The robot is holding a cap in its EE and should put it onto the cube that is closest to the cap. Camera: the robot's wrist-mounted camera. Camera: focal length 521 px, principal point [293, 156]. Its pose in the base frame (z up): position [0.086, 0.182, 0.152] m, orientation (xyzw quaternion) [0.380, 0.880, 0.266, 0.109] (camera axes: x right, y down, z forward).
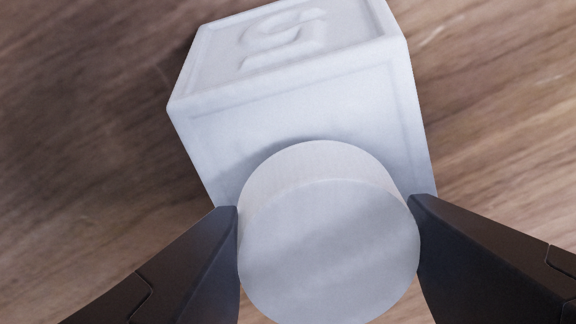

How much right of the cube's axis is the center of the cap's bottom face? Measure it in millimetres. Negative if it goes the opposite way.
0.0

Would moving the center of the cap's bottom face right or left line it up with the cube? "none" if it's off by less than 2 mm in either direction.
none

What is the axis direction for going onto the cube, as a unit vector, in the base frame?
[0.00, 0.00, -1.00]

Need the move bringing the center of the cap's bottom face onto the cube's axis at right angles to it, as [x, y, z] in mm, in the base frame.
[-3.9, -4.4, 0.0]

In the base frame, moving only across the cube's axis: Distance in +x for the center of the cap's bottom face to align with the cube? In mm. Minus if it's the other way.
-3.9

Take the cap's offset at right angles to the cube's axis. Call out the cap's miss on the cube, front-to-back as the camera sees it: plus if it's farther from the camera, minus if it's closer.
+5.8 mm

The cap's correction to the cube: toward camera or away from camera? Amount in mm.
Toward camera, 5.8 mm.

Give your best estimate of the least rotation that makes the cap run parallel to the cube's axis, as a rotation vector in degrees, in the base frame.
[-3, 10, 0]

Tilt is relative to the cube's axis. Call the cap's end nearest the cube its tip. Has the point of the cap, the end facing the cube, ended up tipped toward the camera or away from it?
Away from it

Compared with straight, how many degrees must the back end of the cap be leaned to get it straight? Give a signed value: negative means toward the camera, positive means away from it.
+9°

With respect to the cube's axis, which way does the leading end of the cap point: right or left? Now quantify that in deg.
6° left

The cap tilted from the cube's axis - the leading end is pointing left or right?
Left

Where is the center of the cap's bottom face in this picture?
[318, 215]

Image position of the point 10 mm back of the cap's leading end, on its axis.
[324, 239]

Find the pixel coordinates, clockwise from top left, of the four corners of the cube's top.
[161, 106], [406, 34], [445, 228], [246, 274]

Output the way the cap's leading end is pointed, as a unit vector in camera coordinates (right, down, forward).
[-0.09, -0.40, 0.91]

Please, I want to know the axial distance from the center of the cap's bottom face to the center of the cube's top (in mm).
8.5

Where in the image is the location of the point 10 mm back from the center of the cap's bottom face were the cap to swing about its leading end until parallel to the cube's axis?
[320, 245]

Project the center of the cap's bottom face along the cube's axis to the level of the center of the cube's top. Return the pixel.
[316, 192]
